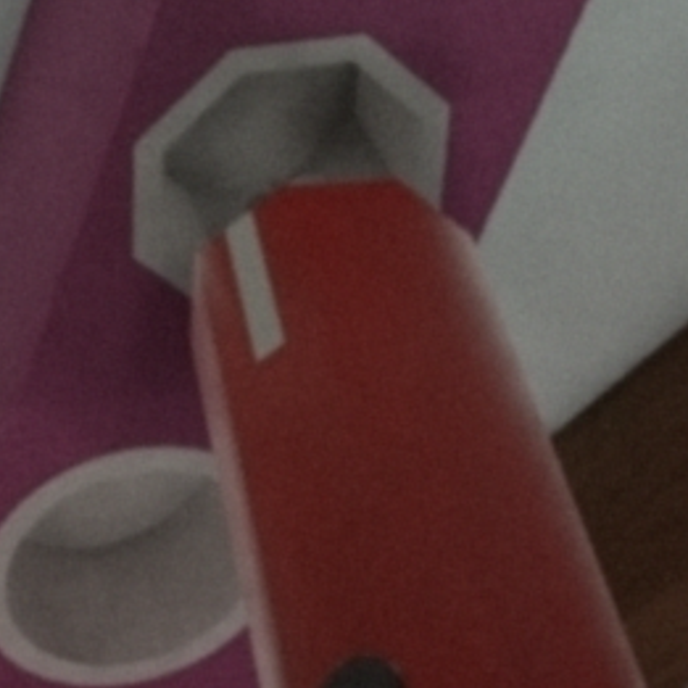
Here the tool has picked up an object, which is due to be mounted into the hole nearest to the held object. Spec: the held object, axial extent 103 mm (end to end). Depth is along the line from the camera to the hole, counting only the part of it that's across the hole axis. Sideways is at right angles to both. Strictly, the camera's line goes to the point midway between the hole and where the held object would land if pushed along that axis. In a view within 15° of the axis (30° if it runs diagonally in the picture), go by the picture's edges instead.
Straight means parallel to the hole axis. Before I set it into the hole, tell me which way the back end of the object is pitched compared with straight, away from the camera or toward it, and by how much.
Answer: Away from the camera by 2°
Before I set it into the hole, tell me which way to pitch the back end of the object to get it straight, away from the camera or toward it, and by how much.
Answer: Toward the camera by 2°
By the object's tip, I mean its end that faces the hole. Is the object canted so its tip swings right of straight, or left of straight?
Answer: Right
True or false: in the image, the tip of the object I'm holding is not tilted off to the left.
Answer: True
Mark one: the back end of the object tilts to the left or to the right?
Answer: left
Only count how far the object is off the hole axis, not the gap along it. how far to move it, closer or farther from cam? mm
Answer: closer, 3 mm
